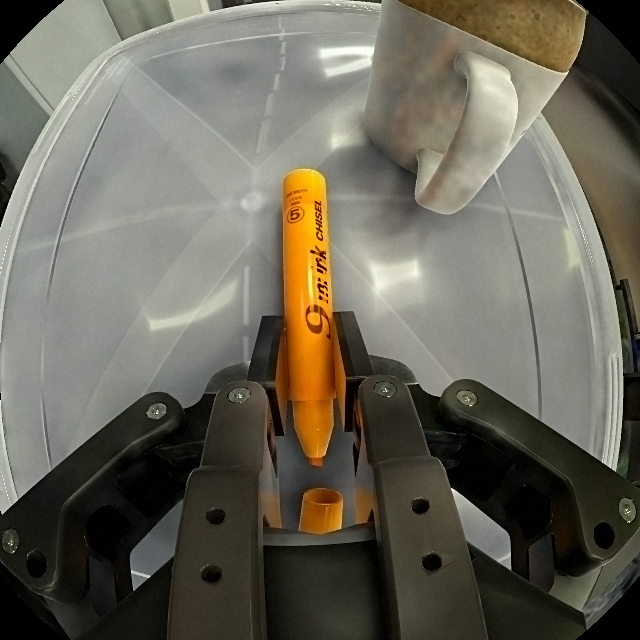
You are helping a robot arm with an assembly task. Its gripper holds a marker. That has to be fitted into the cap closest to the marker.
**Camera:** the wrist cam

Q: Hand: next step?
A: Swing the marker's tail end 7° right, pivoting on its leading end. Move the marker 3 mm right and 8 mm farther from the camera. Then guide it straight in.

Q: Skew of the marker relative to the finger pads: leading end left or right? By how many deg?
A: 0°

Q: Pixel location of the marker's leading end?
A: (317, 467)

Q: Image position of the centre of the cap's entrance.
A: (323, 496)

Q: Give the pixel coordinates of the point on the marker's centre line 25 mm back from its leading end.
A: (313, 401)

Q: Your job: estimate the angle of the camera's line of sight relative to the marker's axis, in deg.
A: 71

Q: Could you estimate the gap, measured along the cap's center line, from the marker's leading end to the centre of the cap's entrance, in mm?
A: 16

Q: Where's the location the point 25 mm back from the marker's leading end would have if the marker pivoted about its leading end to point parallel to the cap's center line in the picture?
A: (322, 401)

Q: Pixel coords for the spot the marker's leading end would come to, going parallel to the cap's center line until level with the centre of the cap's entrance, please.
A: (314, 504)
